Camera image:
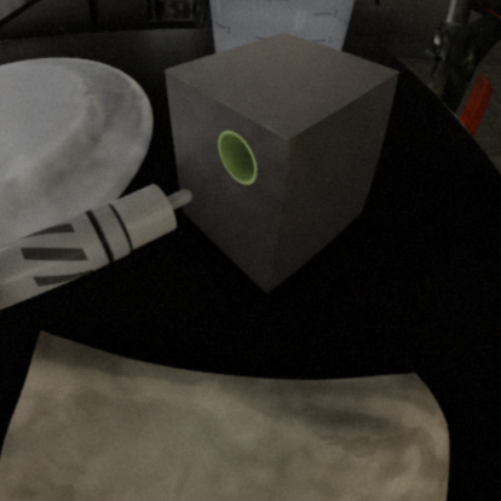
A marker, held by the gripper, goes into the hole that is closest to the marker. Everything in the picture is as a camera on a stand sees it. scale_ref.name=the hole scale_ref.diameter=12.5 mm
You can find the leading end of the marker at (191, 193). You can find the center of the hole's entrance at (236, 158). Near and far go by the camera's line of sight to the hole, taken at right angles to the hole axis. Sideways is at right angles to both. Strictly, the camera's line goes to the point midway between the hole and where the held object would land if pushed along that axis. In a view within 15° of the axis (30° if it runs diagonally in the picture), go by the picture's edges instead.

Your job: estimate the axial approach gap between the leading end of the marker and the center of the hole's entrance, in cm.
1.4 cm
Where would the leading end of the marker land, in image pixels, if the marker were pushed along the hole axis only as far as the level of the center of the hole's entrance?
(238, 168)
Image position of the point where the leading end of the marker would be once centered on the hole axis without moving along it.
(188, 182)
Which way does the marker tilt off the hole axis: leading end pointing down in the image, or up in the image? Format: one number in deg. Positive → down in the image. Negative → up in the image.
1.1
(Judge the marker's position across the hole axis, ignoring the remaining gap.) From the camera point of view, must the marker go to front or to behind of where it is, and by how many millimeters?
To front, 2 mm
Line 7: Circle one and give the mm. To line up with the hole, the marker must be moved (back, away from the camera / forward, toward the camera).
Forward, toward the camera, 2 mm
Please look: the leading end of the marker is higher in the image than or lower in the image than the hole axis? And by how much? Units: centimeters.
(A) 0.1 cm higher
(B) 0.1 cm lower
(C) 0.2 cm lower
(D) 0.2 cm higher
C
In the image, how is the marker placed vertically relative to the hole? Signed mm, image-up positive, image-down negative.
-2 mm
